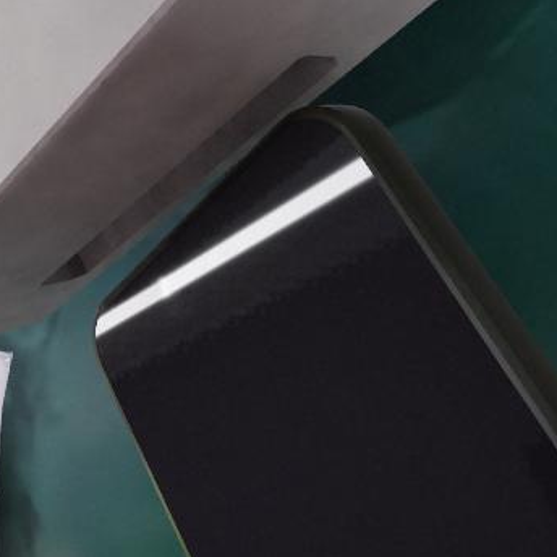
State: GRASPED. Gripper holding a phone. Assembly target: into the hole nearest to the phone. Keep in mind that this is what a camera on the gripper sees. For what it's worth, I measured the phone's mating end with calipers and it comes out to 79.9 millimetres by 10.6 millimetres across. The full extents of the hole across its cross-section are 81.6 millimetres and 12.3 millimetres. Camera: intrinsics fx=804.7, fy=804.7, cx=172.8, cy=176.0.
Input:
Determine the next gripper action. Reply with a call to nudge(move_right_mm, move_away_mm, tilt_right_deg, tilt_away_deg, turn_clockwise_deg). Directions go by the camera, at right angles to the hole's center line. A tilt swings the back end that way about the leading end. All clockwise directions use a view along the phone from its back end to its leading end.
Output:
nudge(-2.1, -1.8, -3, 4, 1)
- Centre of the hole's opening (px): (170, 188)
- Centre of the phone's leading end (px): (196, 217)
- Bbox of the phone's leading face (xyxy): [94, 98, 321, 307]
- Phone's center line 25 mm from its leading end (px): (263, 337)
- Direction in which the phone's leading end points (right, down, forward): [-0.45, -0.81, 0.37]
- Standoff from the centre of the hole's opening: 6.7 mm
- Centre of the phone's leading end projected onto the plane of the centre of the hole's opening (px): (181, 186)
